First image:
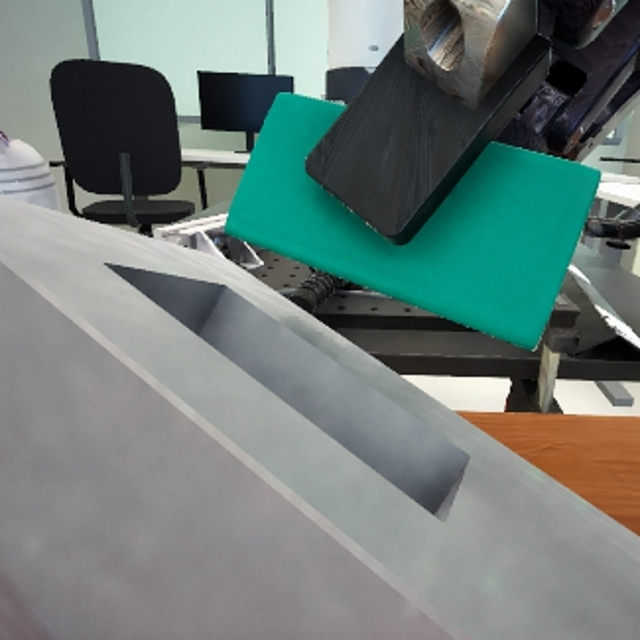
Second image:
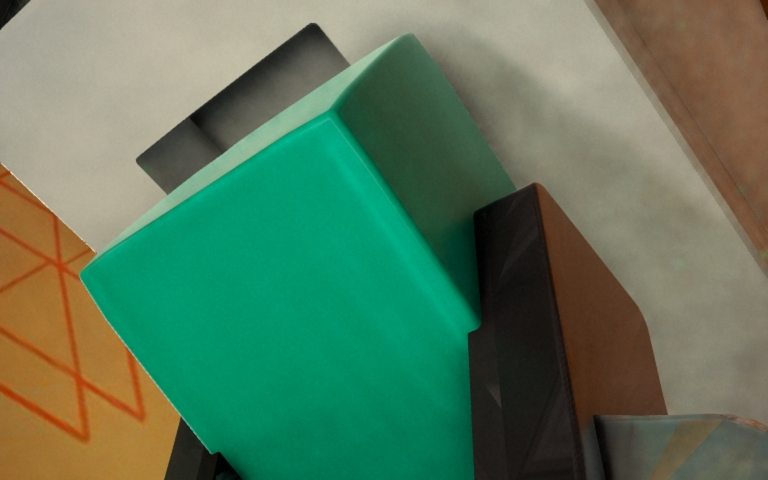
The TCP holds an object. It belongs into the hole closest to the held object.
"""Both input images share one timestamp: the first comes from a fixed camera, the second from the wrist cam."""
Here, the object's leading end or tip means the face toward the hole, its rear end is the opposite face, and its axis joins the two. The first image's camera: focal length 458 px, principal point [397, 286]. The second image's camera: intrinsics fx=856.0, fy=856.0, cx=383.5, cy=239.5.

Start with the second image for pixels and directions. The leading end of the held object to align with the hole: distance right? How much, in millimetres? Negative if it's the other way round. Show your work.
Leading end at [454, 318], hole at [374, 271]
Gap along the axis ≈ 17.1 mm
Pushed straight in, it lands at [462, 236]
Its miss has a component of 79.9 px right
Scale that way ≈ 7.55 px/mm
Offset = 79.9 / 7.55 = 10.6 mm
Final answer: -10.6
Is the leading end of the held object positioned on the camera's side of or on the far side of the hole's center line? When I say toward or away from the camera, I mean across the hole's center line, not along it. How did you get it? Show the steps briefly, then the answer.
The second image: leading end at [454, 318], hole at [374, 271]
The first image: leading end at [383, 293], hole at [300, 367]
Let g be the gap along the axis, d the offset away from the second image's camera, and s the offset to the right in the second image
s ≈ 10.6 mm
In the second image it looks 3.1 mm out along the axis: 0.59 g + 0.8 d - 0.06 s = 3.1
In the first image it looks 19.7 mm out along the axis: 0.96 g - 0.26 d + 0.12 s = 19.7
Solving: g = 17.1 mm, d = -7.9 mm
Final answer: camera's side
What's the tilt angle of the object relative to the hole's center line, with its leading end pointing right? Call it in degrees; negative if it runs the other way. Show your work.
Leading end at [454, 318]
20 mm back along its center line: [417, 423]
If it were straight, that would be at [441, 450]
The difference has a component of 28.4 px left
At about 10.76 px/mm, that's 28.4 / 10.76 = 2.6 mm
Its rear end leans asin(2.6 / 20) = 7° that way, so its leading end points right
Final answer: 7
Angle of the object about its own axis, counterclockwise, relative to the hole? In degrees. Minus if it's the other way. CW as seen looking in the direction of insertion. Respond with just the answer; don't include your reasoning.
-2
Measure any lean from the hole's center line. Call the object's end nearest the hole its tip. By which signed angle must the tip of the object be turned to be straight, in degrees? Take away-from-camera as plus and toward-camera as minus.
-7°
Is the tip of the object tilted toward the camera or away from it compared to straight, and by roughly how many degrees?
Away from the camera, 7°
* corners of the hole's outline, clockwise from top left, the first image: [97, 260], [225, 284], [471, 456], [444, 523]
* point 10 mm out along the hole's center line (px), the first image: [331, 316]
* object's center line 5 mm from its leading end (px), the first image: [392, 269]
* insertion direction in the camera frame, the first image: [-0.51, 0.86, 0.03]
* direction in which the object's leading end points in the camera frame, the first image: [-0.35, 0.93, -0.01]
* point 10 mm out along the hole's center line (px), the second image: [364, 317]
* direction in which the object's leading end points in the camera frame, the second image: [0.24, -0.41, 0.88]
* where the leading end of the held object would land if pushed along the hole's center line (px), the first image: [338, 368]
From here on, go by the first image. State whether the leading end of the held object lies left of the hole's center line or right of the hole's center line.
right
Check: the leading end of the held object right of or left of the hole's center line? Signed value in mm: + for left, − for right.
-6.0
